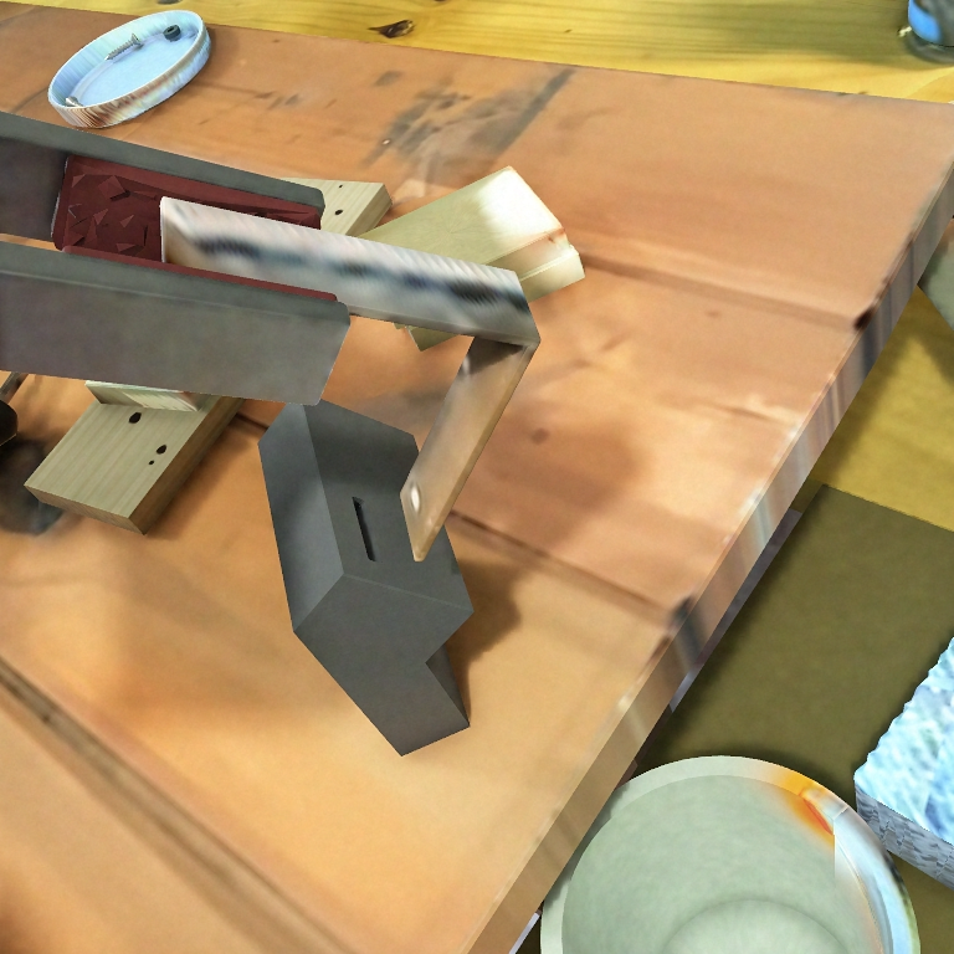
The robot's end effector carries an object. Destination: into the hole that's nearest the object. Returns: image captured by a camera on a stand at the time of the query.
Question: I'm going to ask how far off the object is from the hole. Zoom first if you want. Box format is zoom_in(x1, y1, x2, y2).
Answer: zoom_in(150, 200, 660, 710)
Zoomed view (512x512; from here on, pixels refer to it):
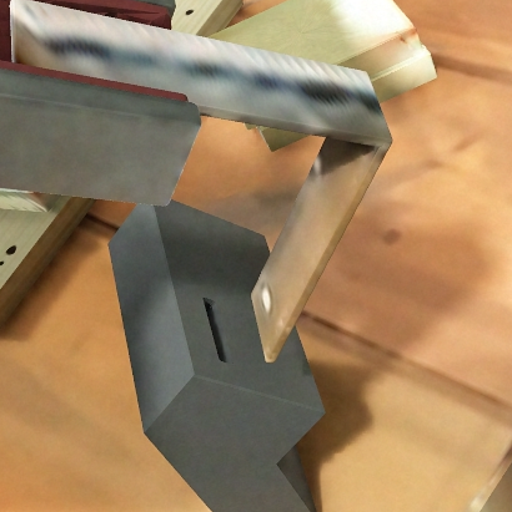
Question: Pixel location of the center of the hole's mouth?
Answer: (217, 330)
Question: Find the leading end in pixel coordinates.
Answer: (261, 328)
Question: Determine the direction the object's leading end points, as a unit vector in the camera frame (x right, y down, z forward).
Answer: [-0.39, 0.65, 0.65]
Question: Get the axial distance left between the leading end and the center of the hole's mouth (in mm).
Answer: 12.3 mm
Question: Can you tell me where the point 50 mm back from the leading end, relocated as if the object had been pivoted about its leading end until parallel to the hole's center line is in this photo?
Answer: (407, 162)
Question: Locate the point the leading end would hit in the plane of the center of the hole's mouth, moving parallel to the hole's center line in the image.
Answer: (230, 364)
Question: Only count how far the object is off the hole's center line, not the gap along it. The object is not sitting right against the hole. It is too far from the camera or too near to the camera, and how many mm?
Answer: Too near to the camera, by 7.4 mm.
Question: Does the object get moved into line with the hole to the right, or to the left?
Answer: left
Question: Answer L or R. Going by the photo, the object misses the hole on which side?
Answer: R
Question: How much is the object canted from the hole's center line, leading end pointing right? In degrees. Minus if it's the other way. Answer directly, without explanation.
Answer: 9
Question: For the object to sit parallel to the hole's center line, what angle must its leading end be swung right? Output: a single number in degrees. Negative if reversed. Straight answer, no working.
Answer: -9
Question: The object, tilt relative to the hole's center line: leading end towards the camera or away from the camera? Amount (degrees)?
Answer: away, 15°
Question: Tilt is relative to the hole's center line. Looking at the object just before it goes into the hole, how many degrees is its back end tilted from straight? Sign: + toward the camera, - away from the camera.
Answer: +15°
